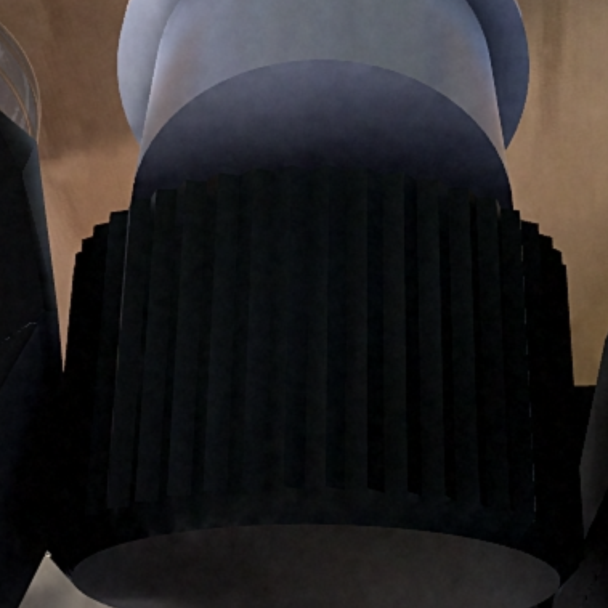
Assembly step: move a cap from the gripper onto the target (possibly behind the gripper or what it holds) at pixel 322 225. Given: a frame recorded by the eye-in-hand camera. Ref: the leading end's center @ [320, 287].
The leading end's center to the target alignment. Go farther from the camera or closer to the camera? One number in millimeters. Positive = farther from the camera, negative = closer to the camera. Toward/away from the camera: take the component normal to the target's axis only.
0.1
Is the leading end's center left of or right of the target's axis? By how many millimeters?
0.1 mm left
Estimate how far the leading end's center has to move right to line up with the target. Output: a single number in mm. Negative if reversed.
0.1
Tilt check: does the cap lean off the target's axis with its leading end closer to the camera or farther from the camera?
Closer
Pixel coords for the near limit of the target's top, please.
[324, 58]
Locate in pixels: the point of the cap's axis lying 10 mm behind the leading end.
[318, 434]
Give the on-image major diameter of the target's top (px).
380
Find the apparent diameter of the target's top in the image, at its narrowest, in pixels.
299
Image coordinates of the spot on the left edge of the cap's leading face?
[76, 283]
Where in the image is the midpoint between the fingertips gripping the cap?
[314, 205]
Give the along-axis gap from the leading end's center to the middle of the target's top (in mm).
6.6
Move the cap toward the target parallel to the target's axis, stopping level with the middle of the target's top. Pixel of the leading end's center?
[321, 224]
